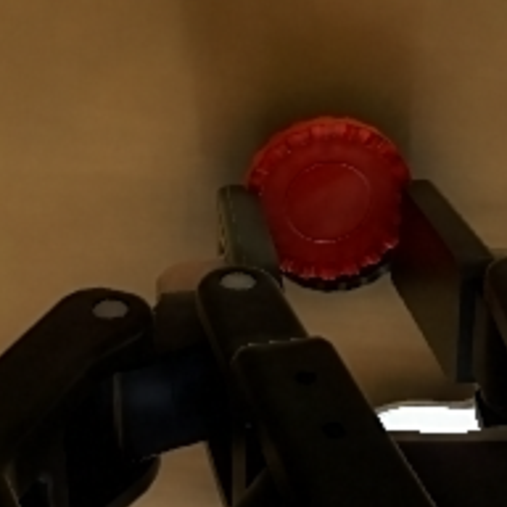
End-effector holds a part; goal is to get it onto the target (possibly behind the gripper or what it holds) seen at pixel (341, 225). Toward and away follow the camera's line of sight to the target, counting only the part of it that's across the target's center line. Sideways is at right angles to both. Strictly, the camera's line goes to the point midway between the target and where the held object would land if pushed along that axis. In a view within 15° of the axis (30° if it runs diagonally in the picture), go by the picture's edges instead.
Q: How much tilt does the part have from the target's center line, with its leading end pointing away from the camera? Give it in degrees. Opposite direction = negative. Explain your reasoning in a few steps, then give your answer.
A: If it were straight, the part would be seen about 30° from end-on
It's seen about 27° from end-on
Its tail end leans 30 - 27 = 3° toward the camera, so its leading end points away from the camera
Final answer: 3
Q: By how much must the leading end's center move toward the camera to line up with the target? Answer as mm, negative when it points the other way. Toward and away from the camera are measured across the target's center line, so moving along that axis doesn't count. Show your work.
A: Leading end at (323, 193), target at (341, 225)
Gap along the axis ≈ 3.1 mm
Pushed straight on, it lands at (320, 186)
Its miss has a component of 45.0 px toward the camera
Scale that way ≈ 4.4 px/mm
Offset = 45.0 / 4.4 = 10.2 mm
Final answer: -10.2
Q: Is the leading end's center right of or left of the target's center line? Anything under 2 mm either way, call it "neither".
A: neither
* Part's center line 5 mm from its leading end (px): (329, 204)
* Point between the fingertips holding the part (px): (322, 226)
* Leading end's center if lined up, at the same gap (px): (345, 233)
